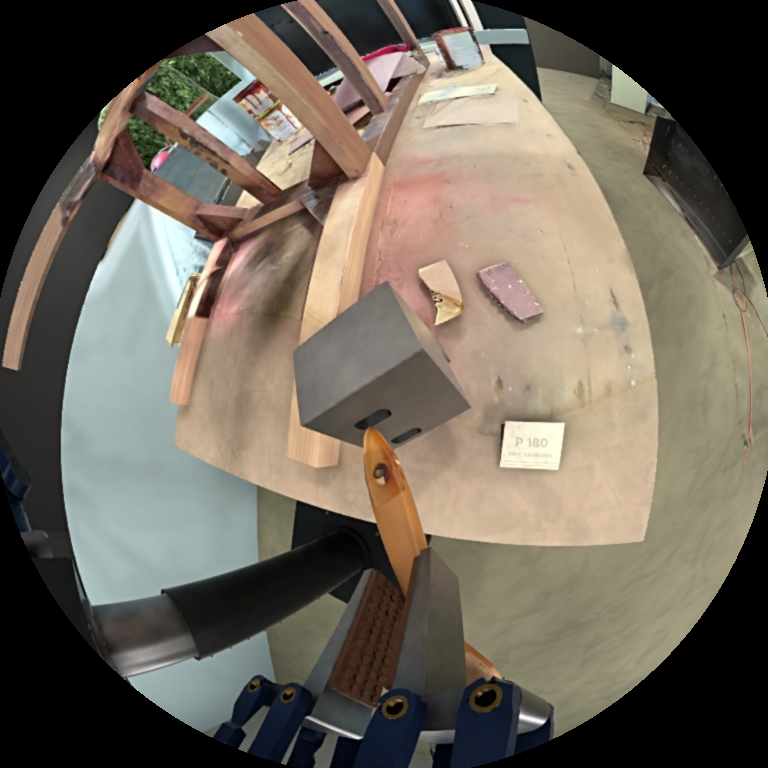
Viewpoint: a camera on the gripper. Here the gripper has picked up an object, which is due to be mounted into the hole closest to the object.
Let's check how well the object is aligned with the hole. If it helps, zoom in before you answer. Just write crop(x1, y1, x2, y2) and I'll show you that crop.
crop(310, 360, 480, 530)
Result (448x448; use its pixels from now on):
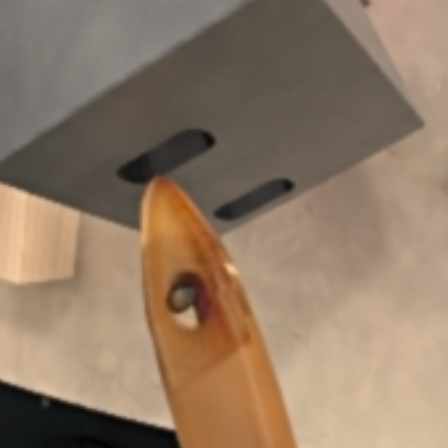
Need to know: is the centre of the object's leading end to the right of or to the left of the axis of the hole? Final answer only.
left
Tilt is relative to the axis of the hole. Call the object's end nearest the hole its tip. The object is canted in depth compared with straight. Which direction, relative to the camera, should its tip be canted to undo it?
Toward the camera
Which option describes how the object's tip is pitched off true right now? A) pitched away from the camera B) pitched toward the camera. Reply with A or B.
A
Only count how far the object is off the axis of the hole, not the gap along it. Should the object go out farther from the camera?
Yes
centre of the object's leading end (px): (158, 179)
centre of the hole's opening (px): (166, 157)
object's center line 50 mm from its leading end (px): (220, 388)
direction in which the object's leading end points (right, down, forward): [-0.25, -0.63, 0.73]
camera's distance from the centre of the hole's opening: 16.2 cm
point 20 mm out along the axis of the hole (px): (189, 236)
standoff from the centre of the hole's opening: 7.2 mm
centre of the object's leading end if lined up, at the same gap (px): (174, 185)
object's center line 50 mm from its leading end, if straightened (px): (225, 402)
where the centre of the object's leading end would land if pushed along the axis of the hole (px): (150, 150)
